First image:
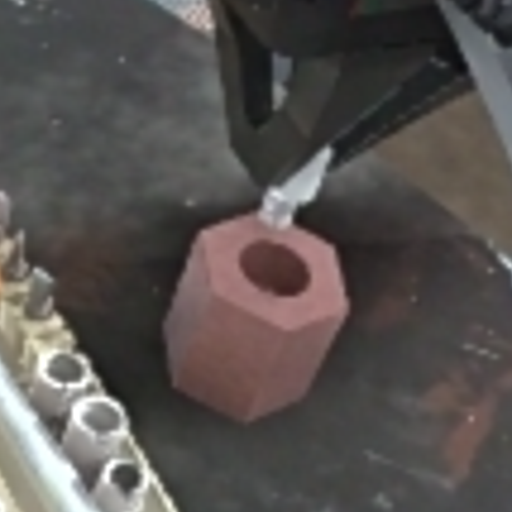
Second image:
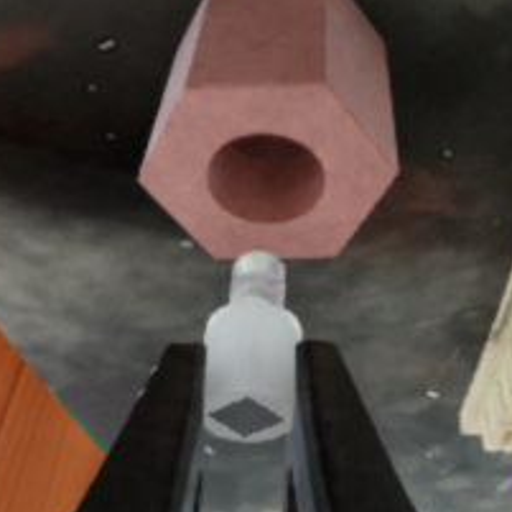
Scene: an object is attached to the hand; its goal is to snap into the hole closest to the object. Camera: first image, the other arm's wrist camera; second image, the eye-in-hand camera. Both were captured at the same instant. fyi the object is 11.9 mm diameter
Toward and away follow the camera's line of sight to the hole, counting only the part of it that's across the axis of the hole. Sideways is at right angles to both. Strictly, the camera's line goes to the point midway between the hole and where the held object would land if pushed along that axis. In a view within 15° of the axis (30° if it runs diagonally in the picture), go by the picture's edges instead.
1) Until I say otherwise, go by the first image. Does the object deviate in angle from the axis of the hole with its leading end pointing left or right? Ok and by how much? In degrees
0°
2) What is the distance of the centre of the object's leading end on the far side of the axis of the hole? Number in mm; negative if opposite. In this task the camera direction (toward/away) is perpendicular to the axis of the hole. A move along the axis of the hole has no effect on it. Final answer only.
3.8
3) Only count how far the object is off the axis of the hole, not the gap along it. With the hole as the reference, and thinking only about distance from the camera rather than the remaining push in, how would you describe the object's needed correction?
Closer to the camera
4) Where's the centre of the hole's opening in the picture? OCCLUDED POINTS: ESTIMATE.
x=274, y=268
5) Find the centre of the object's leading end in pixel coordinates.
x=274, y=216
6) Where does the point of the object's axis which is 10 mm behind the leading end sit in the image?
x=286, y=187
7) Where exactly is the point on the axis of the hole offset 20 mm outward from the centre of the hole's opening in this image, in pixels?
x=300, y=211
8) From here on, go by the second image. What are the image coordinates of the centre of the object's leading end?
x=259, y=267
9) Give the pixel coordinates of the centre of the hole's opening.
x=265, y=180
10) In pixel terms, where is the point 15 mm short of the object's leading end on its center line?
x=252, y=353
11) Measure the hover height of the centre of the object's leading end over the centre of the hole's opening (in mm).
11.6
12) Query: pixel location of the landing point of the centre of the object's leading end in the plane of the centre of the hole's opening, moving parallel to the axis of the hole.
x=265, y=211
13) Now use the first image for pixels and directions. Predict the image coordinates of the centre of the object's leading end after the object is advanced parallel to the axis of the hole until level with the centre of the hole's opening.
x=260, y=249
